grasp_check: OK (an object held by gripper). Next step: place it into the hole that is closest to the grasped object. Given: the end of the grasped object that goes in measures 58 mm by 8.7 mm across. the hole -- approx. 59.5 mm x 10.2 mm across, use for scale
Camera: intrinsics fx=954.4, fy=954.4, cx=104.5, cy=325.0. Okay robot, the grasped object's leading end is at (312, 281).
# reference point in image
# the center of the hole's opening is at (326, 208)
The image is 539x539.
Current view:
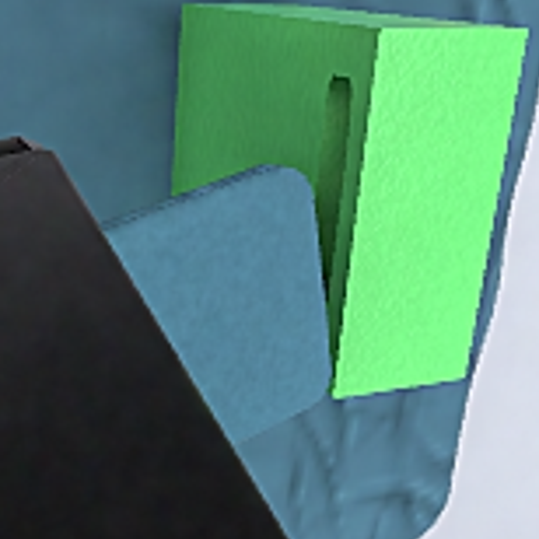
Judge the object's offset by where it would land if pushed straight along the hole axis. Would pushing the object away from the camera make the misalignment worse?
No
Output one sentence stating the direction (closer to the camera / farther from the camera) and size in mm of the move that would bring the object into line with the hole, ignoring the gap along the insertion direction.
Move it 5.6 mm farther from the camera.
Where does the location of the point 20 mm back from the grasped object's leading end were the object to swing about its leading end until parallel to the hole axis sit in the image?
(233, 289)
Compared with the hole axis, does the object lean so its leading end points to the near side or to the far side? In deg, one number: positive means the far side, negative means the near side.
4
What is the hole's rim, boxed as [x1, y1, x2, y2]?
[303, 74, 351, 331]
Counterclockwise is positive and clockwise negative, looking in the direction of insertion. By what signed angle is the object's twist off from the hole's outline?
+3°
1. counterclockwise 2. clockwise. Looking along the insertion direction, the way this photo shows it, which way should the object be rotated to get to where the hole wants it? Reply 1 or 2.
2
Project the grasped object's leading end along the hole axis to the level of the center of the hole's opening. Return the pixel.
(346, 277)
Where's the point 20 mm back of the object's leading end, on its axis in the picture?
(240, 312)
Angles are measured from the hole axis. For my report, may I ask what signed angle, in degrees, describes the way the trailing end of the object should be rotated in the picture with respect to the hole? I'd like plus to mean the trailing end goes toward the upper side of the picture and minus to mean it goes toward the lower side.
+14°
